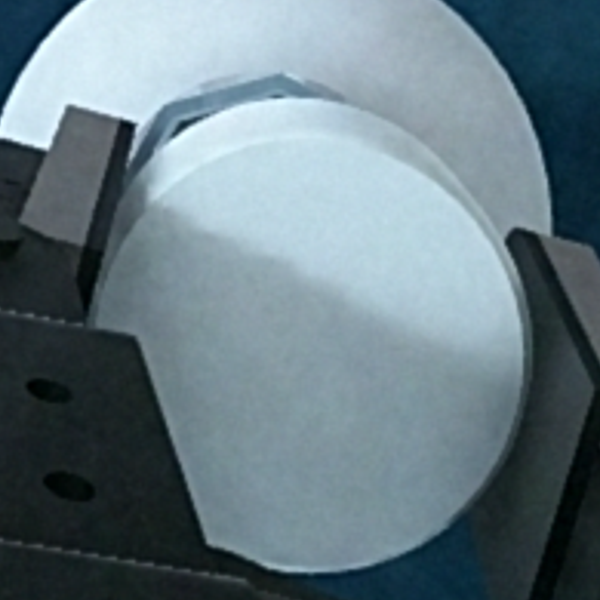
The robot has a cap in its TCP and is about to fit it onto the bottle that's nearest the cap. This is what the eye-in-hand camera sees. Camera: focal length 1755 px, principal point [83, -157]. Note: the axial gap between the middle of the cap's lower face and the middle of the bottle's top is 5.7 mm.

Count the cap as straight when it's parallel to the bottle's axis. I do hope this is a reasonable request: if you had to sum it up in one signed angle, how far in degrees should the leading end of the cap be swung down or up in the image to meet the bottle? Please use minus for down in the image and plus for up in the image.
-9°

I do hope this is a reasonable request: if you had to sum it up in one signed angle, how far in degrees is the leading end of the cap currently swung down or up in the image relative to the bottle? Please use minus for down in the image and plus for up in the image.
+9°

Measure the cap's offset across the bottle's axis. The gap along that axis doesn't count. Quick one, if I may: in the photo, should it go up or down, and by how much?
Up, 5 mm

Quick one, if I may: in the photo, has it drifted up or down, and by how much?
Down, 5 mm

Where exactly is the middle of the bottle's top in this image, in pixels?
[264, 236]

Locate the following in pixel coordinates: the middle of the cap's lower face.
[296, 299]

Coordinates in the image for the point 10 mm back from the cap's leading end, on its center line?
[302, 326]

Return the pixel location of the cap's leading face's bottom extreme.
[299, 502]

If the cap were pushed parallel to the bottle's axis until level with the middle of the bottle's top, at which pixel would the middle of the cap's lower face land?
[294, 294]

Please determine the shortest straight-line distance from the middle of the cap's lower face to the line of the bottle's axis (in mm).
6
